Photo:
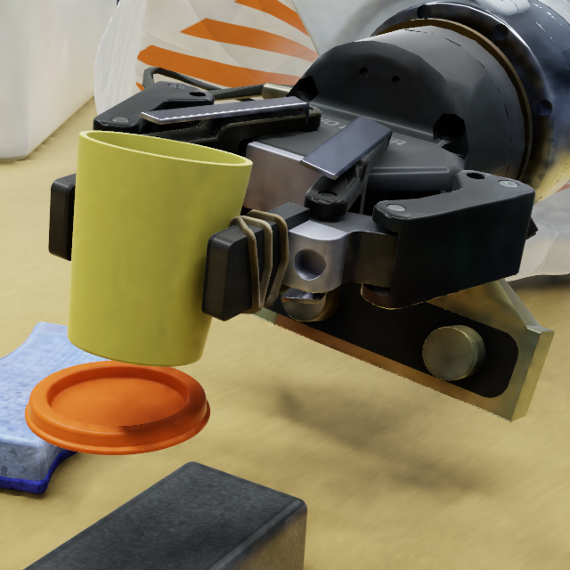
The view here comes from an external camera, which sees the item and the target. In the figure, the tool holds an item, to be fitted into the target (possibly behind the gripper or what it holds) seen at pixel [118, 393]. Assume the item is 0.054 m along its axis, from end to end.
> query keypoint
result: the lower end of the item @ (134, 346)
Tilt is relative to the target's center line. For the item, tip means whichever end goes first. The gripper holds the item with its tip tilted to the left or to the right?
The tip is tilted to the left.
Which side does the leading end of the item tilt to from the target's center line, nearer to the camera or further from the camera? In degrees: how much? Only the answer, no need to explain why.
7.7° nearer
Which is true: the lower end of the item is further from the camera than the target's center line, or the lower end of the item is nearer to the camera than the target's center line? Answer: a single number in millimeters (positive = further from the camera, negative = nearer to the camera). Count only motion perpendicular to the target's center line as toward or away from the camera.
-14.0
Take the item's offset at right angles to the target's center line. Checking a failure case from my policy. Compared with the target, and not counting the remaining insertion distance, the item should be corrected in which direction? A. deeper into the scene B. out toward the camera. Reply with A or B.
A
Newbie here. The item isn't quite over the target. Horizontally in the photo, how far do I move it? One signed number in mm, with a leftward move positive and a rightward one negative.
+4.5 mm
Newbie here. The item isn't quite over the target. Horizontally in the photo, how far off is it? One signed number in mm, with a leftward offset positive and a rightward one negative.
-4.5 mm
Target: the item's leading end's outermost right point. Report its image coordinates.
(202, 356)
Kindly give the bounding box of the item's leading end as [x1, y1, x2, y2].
[66, 327, 202, 368]
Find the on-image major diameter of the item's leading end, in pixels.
137
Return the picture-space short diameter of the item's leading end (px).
36
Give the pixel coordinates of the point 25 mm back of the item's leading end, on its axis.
(149, 255)
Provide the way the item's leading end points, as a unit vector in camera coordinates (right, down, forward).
[-0.18, 0.96, 0.19]
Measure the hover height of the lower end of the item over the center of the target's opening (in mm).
20.5
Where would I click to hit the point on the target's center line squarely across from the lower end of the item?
(118, 326)
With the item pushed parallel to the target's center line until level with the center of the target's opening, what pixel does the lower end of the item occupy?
(134, 416)
